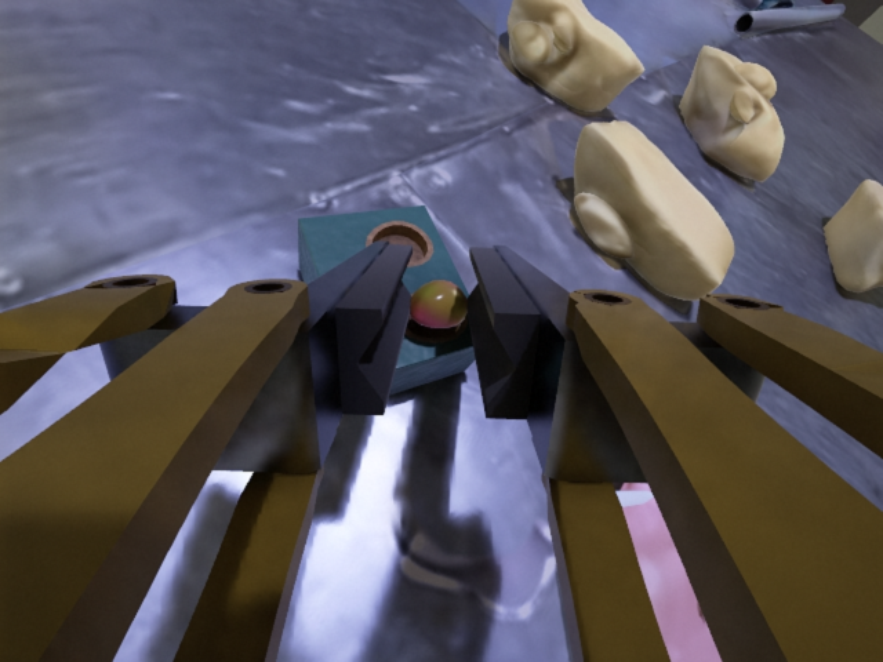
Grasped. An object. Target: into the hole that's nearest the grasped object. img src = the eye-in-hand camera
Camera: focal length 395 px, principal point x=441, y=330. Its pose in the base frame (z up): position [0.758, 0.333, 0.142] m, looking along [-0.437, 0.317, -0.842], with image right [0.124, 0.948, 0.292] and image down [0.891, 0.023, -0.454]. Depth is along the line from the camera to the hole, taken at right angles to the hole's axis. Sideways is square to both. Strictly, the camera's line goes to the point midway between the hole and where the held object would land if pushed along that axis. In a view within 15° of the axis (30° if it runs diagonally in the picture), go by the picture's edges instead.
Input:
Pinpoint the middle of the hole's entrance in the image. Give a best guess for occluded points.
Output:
x=432, y=316
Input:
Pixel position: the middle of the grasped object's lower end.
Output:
x=436, y=309
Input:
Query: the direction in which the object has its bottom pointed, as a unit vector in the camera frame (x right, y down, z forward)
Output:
[-0.28, 0.46, 0.84]
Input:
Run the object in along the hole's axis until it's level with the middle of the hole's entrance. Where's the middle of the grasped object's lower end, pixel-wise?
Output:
x=429, y=322
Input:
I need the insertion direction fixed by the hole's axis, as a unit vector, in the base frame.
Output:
[0.00, 0.00, -1.00]
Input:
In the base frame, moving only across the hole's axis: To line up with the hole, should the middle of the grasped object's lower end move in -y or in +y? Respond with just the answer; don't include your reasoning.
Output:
+y
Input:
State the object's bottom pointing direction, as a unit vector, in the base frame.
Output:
[0.00, 0.01, -1.00]
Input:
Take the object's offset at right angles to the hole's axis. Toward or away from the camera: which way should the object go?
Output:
Away from the camera
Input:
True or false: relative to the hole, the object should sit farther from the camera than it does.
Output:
True
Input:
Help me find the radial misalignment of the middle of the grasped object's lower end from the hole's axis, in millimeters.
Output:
2.8
